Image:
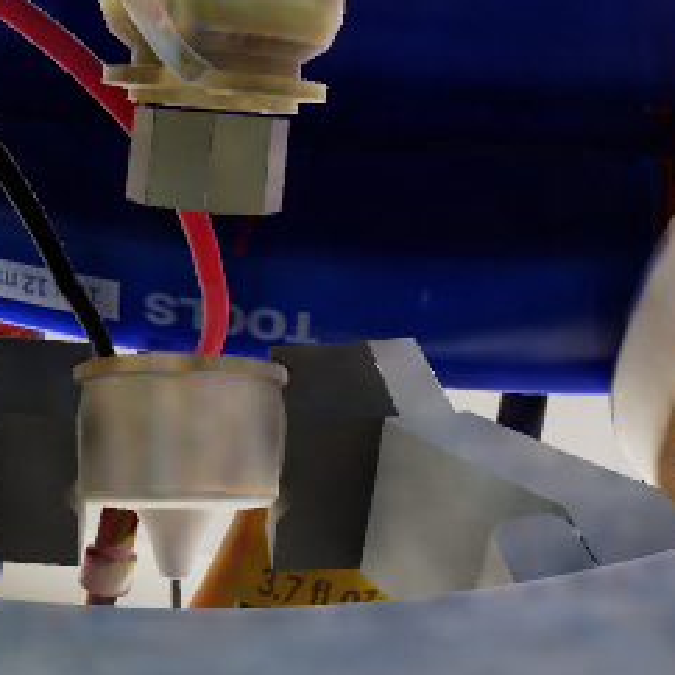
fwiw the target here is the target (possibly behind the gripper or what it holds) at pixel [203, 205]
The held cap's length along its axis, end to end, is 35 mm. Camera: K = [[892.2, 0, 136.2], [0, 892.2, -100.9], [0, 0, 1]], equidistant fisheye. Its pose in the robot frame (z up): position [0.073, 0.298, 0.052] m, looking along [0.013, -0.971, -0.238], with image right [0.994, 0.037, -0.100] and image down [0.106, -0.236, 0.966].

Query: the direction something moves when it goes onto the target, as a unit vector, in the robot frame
[0.00, 0.00, -1.00]
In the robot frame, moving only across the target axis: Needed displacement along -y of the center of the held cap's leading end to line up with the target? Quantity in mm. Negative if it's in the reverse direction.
-1.9
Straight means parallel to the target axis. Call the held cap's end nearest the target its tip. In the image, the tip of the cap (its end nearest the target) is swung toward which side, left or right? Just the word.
left
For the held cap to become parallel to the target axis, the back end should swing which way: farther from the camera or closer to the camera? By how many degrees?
Farther, 28 deg
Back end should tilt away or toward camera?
away
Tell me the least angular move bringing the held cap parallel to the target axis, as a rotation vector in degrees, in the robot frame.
[28, -2, 0]
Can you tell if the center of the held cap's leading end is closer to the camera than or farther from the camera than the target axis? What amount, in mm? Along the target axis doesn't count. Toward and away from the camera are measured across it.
Hard to tell from this view: somewhere between 6.0 mm closer and 6.0 mm farther. A closer look or another angle would help.
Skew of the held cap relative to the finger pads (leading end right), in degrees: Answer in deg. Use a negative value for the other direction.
0
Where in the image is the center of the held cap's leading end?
(180, 375)
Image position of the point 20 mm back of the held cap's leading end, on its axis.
(174, 585)
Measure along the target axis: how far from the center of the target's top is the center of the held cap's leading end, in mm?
16.6 mm
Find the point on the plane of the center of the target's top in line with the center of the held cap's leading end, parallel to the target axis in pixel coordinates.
(199, 202)
